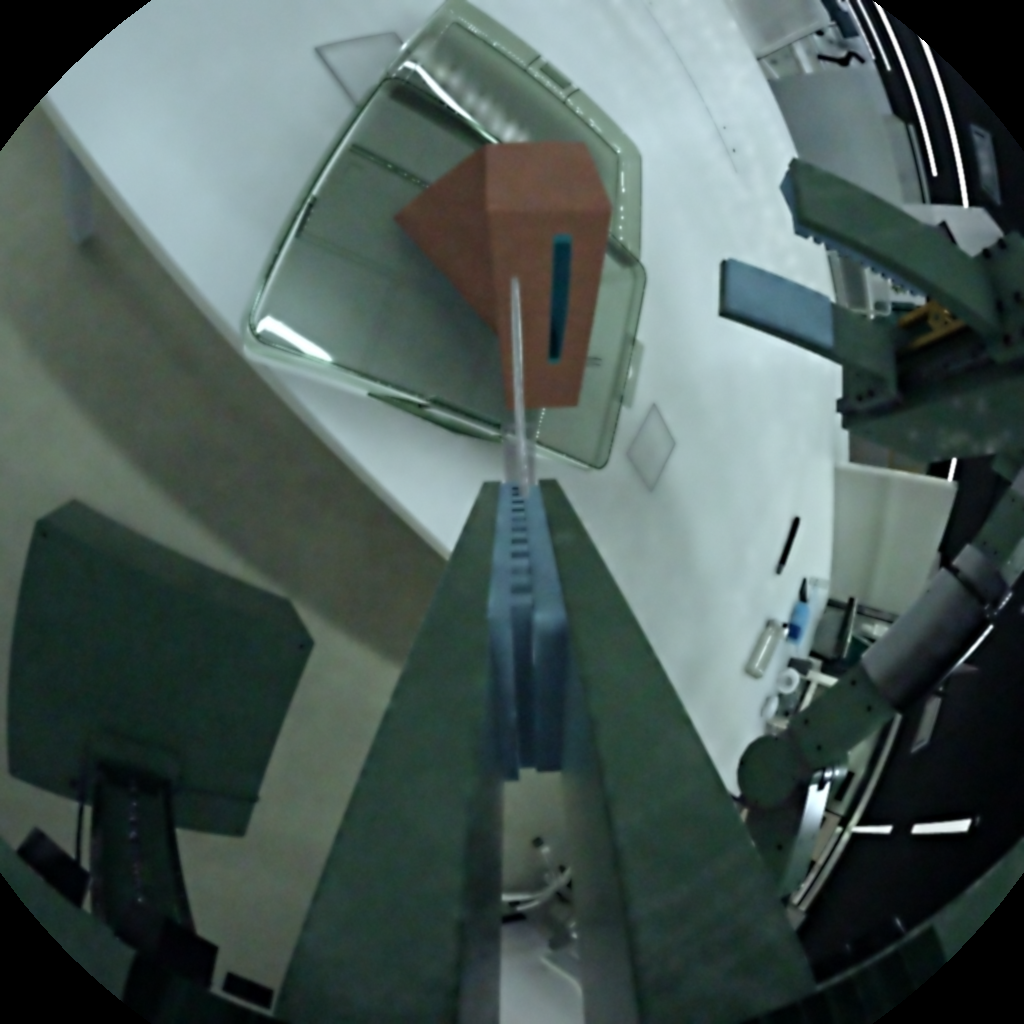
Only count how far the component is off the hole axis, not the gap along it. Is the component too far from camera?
Yes
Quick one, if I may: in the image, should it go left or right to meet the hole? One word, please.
right
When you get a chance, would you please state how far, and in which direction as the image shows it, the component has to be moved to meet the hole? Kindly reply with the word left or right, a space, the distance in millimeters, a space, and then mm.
right 13.9 mm
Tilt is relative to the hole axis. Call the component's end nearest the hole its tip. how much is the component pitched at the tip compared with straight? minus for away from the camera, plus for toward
-10°
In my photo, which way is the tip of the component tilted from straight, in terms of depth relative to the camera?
Away from the camera
